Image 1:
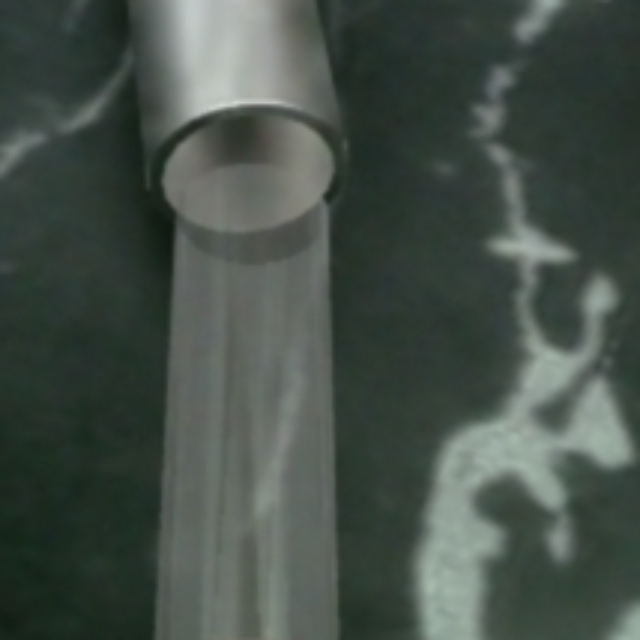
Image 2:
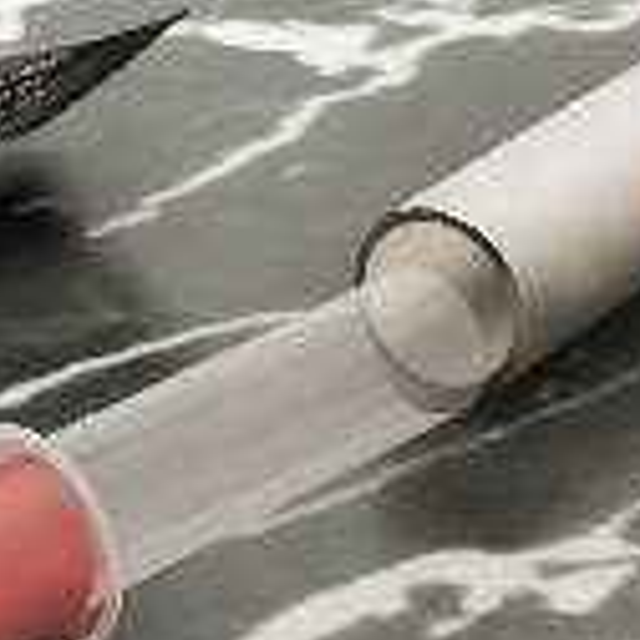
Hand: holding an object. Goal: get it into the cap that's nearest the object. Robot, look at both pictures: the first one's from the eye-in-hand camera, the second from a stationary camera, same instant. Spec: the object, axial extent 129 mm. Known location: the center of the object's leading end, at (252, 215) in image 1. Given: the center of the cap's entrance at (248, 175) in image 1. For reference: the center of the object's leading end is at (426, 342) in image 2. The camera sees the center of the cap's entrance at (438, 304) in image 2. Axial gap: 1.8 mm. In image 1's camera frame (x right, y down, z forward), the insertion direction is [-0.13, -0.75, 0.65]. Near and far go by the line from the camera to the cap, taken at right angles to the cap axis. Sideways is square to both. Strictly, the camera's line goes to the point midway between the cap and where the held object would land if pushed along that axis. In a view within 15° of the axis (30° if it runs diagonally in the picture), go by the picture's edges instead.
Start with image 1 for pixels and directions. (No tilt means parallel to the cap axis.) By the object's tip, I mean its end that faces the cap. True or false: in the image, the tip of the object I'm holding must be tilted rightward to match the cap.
False

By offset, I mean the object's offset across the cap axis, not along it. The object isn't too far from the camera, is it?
Yes, it is.

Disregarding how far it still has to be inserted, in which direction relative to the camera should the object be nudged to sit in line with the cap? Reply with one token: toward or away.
toward

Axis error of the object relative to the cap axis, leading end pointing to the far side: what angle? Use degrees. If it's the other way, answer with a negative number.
1

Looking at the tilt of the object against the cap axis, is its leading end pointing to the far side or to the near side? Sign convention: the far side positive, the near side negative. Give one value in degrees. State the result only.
1

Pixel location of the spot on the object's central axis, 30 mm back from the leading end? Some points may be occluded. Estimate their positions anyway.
(246, 598)

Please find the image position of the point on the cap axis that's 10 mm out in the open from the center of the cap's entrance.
(265, 286)

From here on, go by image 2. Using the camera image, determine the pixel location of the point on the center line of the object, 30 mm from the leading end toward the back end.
(112, 500)

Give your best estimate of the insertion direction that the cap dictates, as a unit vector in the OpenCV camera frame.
[0.57, -0.41, 0.71]

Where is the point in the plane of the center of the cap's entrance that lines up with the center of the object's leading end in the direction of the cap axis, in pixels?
(440, 332)

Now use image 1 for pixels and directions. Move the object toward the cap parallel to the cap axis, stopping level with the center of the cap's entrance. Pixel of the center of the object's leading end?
(249, 195)

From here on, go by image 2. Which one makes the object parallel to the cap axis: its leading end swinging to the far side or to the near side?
far side
